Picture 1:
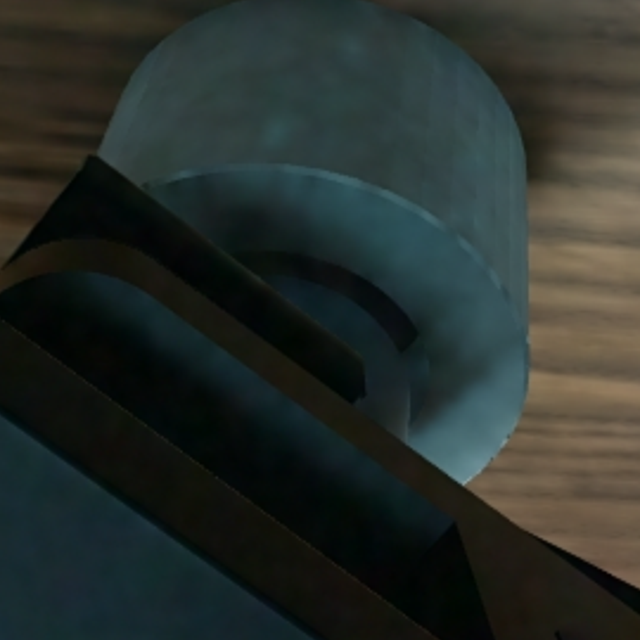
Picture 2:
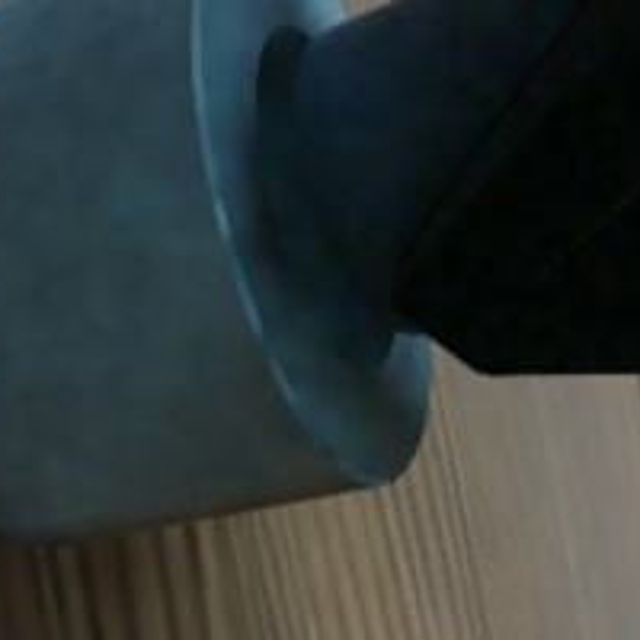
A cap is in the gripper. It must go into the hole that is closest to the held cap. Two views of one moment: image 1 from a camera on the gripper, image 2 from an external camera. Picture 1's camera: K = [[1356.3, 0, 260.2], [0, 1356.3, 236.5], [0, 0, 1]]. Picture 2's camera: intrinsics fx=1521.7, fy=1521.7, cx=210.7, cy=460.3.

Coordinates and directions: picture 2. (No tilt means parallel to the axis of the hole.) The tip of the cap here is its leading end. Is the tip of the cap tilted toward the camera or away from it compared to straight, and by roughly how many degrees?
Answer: Away from the camera, 11°

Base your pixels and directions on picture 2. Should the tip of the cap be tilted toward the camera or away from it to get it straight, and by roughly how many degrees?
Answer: Toward the camera, 11°

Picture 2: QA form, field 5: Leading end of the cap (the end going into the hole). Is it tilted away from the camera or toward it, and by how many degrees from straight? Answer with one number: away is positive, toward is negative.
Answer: 11°

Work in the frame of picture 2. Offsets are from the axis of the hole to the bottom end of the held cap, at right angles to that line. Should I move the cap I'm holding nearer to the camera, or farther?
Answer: I should move it farther.

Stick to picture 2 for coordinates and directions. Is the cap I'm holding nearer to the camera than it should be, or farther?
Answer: It's nearer than it should be.

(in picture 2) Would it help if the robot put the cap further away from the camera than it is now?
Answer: Yes

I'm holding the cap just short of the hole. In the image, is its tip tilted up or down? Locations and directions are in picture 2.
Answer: Down

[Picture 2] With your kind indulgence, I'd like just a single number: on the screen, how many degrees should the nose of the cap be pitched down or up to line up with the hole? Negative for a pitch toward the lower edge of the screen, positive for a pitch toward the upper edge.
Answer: +3°
